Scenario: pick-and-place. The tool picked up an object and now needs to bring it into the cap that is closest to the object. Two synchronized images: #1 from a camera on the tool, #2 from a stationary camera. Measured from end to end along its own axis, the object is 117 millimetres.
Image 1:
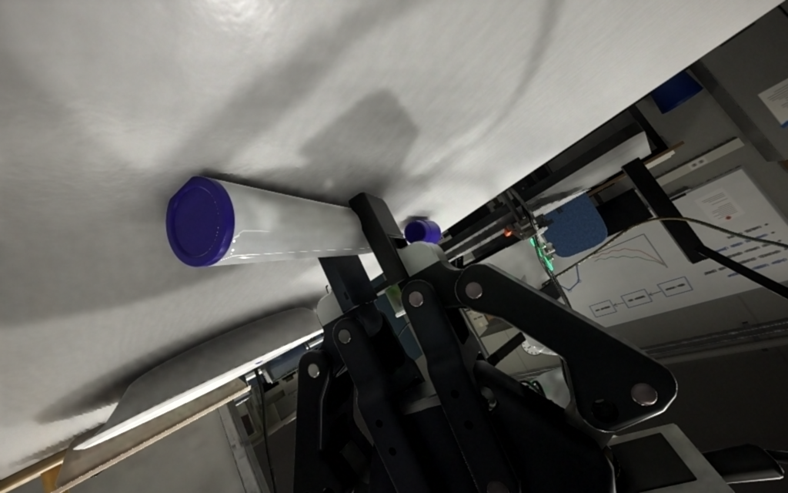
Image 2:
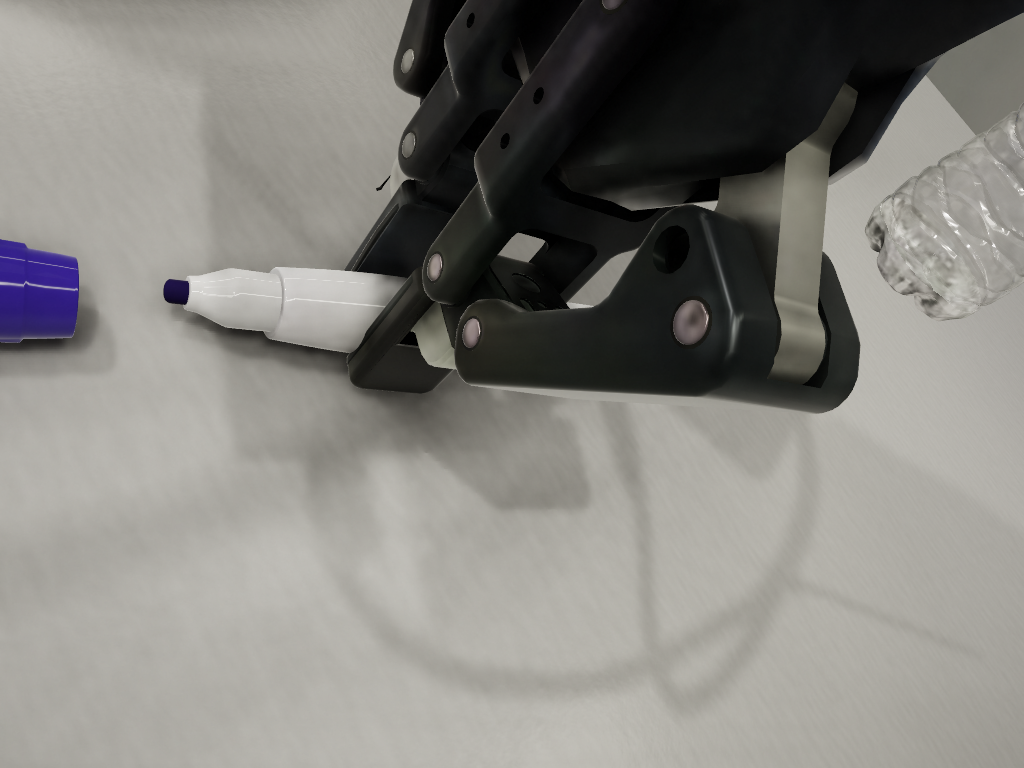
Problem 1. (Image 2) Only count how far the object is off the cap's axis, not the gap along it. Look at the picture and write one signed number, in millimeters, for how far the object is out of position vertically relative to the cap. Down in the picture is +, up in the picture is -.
-2.9 mm
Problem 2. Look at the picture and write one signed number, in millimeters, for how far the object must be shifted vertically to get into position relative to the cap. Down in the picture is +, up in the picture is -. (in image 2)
+2.9 mm
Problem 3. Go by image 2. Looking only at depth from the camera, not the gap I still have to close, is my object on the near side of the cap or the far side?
It's on the far side.
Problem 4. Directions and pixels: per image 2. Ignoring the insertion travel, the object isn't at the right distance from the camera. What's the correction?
Bring it closer to the camera.
